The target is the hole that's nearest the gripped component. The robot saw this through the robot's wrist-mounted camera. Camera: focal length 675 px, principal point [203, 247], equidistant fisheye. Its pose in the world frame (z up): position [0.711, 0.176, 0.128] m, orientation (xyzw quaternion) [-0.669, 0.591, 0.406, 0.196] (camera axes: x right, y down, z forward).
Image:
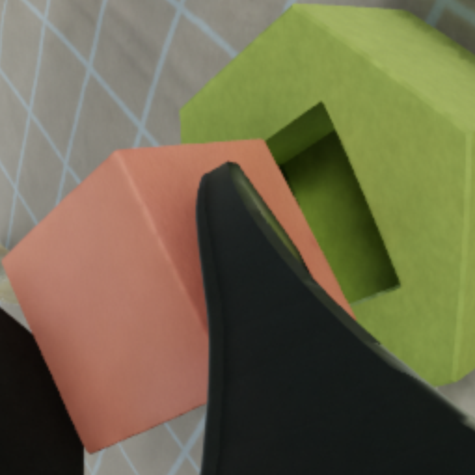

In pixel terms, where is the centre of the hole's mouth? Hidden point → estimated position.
[298, 226]
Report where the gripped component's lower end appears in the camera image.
[240, 270]
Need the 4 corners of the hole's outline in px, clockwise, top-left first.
[214, 177], [321, 98], [402, 288], [276, 334]
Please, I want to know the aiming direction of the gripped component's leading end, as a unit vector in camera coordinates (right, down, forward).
[0.63, -0.17, 0.76]
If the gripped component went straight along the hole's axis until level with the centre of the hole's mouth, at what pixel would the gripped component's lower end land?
[296, 252]
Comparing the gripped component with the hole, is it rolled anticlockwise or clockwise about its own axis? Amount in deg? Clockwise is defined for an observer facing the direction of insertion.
anticlockwise, 5 deg
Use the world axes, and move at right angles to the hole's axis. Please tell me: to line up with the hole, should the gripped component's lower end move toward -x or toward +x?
+x
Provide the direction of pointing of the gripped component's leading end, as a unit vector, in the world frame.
[-0.10, 0.20, -0.97]
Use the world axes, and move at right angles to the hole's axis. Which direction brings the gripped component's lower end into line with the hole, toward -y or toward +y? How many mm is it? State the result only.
-y, 0.5 mm
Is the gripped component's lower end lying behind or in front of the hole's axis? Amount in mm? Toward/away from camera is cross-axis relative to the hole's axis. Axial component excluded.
behind, 2.7 mm
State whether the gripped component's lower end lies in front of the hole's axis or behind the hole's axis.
behind
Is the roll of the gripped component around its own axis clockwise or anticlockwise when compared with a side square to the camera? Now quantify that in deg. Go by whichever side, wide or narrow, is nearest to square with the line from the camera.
anticlockwise, 11 deg
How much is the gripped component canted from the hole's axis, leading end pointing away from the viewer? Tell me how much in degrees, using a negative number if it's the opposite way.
13
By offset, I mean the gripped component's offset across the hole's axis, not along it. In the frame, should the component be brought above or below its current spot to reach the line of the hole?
Above
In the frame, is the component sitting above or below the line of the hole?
Below
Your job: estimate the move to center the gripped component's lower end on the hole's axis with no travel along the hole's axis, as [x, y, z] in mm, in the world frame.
[5.5, -0.5, 0.0]
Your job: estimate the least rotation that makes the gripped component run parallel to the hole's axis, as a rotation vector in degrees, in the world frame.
[-12, -6, 0]
